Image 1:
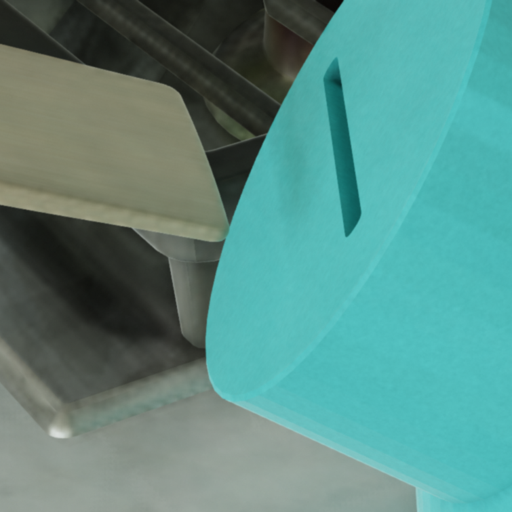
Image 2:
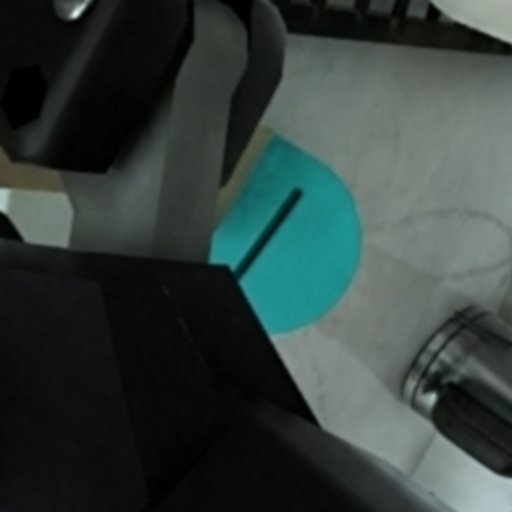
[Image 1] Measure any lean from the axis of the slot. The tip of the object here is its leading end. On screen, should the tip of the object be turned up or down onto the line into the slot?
down

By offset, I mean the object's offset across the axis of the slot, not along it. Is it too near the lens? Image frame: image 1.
No

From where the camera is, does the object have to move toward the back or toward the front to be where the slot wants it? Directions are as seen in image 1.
front

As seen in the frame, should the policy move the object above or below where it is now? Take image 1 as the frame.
Above

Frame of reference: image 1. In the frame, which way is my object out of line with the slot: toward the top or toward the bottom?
bottom

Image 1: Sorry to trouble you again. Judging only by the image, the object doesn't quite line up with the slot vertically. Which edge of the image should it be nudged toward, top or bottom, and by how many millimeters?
Top, 13.8 mm
